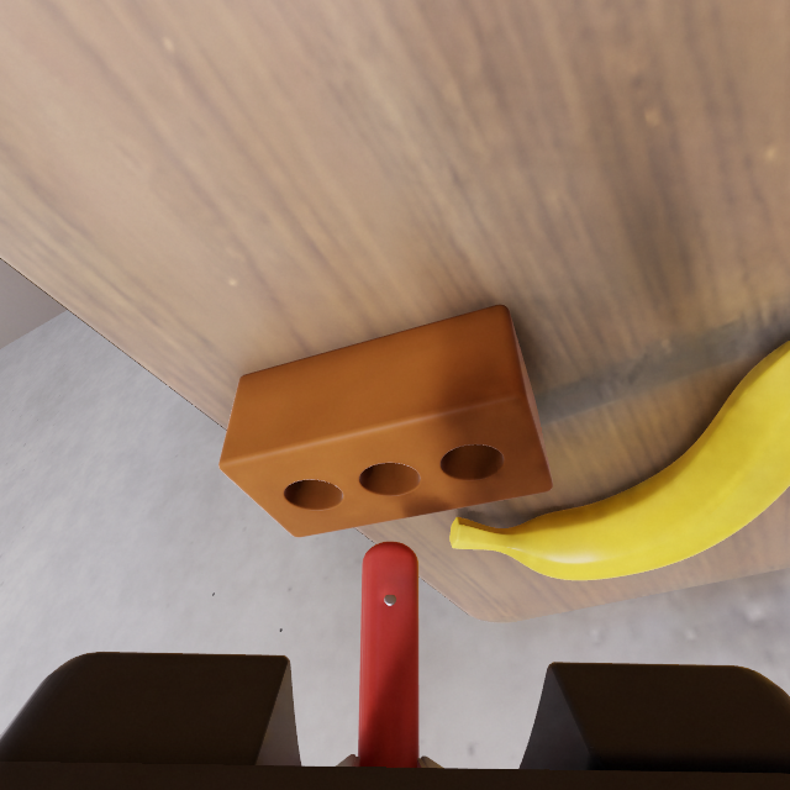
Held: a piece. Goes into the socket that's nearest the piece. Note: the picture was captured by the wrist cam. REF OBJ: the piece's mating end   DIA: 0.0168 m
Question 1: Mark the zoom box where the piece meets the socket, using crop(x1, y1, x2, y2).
crop(160, 360, 590, 790)
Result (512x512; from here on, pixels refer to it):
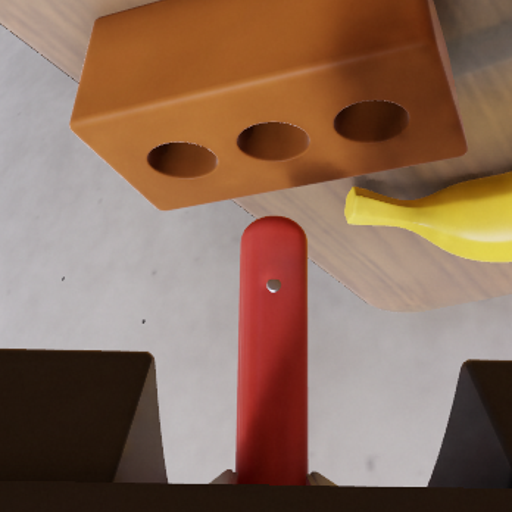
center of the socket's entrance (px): (273, 142)
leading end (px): (274, 220)
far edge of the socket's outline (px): (273, 161)
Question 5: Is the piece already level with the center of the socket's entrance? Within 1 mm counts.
no
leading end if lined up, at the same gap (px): (274, 220)
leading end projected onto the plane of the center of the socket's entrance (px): (273, 142)
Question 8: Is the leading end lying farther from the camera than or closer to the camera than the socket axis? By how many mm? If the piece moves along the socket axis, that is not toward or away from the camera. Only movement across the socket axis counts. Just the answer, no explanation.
0.0 mm
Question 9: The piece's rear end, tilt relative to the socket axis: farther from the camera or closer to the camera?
farther
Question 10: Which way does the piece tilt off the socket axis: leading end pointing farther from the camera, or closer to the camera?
closer
